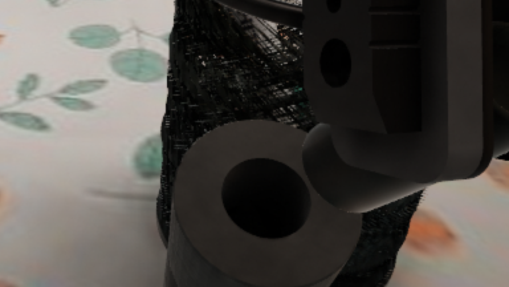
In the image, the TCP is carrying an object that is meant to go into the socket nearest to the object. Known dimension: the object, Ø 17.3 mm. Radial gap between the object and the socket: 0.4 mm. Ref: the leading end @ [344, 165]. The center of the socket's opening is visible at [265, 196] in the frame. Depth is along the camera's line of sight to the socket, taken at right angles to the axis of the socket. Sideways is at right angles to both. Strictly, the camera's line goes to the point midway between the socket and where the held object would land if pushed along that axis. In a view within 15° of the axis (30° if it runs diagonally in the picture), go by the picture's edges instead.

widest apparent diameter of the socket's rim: 92 px
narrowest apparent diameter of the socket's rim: 77 px
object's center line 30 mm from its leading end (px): [466, 102]
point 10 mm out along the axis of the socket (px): [273, 174]
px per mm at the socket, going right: 5.1
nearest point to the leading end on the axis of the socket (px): [280, 155]
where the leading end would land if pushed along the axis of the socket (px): [323, 206]
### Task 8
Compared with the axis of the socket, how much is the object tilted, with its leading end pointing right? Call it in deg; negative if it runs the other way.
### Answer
-19.7
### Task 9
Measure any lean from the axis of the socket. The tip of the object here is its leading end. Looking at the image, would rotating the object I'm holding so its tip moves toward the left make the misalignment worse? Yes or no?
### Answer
Yes
